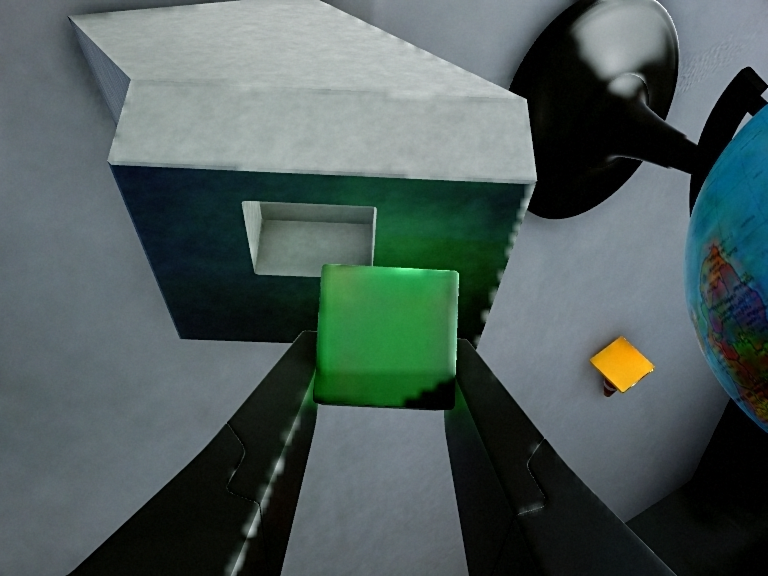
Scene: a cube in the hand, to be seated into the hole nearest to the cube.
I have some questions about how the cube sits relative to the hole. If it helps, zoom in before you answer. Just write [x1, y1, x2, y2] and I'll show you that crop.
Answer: [150, 70, 600, 520]
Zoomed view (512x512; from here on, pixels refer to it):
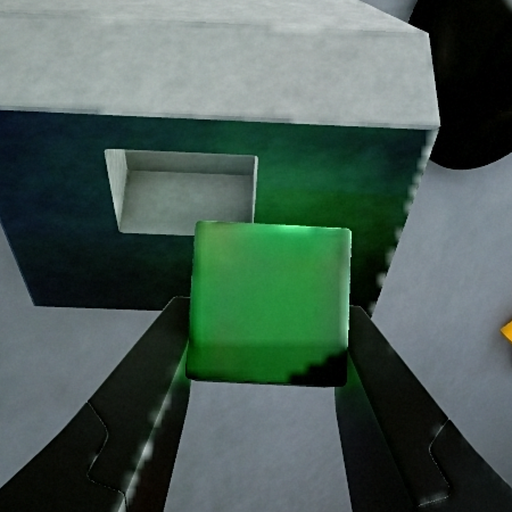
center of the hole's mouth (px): (183, 196)
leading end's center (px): (270, 238)
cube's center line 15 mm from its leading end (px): (266, 317)
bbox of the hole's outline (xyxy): [103, 148, 258, 238]
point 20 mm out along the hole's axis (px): (176, 286)
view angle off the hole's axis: 55°
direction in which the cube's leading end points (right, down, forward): [0.05, -0.98, 0.18]
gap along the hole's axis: 9.2 mm
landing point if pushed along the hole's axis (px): (271, 198)
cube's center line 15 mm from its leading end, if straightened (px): (269, 308)
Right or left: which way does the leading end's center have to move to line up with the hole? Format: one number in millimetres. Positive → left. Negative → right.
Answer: 17.0
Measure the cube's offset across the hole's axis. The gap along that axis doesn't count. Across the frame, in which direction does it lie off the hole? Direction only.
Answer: right
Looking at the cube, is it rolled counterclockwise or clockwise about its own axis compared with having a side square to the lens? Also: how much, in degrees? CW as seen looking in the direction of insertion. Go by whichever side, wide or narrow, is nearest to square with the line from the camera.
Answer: clockwise, 2°
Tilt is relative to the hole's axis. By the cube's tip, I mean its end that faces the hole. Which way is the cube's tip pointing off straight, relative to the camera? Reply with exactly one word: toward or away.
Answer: toward
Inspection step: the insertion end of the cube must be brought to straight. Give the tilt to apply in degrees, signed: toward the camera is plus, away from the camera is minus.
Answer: -22°
